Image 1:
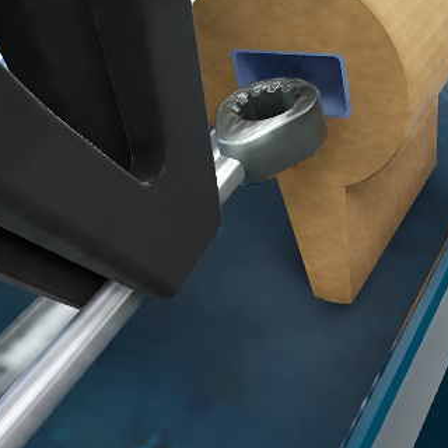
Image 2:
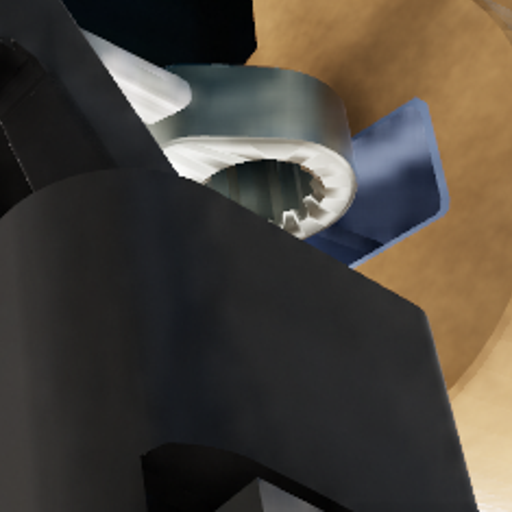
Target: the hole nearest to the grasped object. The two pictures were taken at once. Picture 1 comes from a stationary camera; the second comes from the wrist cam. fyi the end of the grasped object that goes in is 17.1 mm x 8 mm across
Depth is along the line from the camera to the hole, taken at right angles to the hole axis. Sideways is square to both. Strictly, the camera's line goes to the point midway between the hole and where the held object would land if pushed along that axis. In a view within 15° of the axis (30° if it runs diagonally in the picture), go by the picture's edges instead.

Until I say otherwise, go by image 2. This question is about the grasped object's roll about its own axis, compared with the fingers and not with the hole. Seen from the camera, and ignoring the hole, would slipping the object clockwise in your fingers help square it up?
No
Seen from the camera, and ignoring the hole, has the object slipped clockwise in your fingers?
Yes
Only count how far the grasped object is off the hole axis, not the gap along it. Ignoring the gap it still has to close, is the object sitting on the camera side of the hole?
No
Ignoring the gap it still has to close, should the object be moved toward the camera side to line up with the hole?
Yes
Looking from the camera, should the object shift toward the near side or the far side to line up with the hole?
Near side
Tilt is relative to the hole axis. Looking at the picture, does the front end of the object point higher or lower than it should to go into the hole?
lower
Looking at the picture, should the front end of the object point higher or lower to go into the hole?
higher
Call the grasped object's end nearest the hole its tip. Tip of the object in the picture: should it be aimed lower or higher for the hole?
higher
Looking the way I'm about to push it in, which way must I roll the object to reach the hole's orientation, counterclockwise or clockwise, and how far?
Clockwise, 2°.
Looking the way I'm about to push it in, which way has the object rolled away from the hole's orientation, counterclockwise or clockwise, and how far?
Counterclockwise, 2°.
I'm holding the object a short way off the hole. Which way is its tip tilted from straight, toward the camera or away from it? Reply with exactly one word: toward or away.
toward
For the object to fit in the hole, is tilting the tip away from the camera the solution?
Yes
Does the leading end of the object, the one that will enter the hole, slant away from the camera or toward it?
toward
